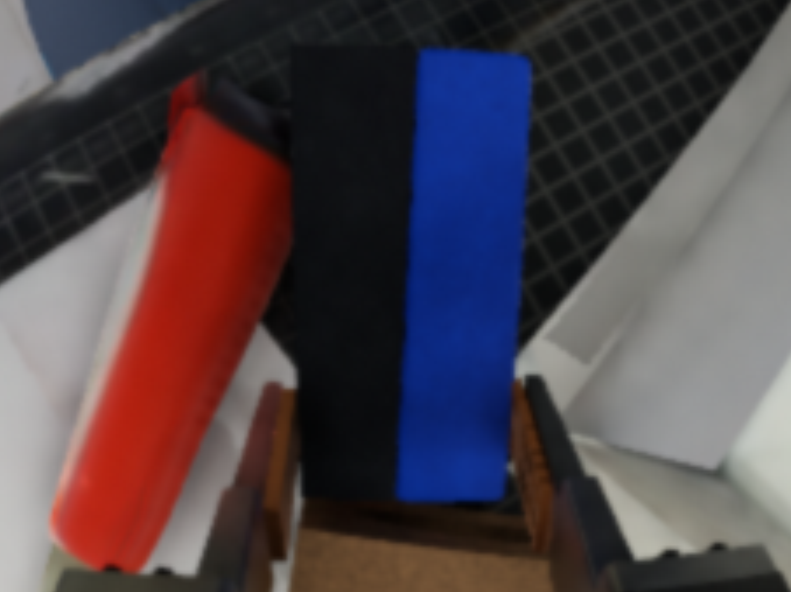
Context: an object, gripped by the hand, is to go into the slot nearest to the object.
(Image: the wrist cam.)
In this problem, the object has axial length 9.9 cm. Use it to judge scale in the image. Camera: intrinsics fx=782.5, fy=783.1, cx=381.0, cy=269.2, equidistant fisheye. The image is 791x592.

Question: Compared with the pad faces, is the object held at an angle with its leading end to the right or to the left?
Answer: Left
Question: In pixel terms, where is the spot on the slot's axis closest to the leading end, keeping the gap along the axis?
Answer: [459, 510]
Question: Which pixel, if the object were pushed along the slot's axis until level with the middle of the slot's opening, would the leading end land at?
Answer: [396, 516]
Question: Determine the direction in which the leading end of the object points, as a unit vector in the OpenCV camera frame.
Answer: [-0.03, 0.97, 0.23]
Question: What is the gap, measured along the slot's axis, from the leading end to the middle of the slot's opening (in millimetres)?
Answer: 5 mm
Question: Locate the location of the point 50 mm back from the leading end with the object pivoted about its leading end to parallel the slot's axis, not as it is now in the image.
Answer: [445, 292]
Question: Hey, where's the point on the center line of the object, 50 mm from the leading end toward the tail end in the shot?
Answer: [409, 287]
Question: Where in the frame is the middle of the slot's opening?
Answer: [455, 527]
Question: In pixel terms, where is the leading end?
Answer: [400, 499]
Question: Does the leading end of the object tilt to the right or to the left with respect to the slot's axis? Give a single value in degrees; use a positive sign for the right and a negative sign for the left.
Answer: 9
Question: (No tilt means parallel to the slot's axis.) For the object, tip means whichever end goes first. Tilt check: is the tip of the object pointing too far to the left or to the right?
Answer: right
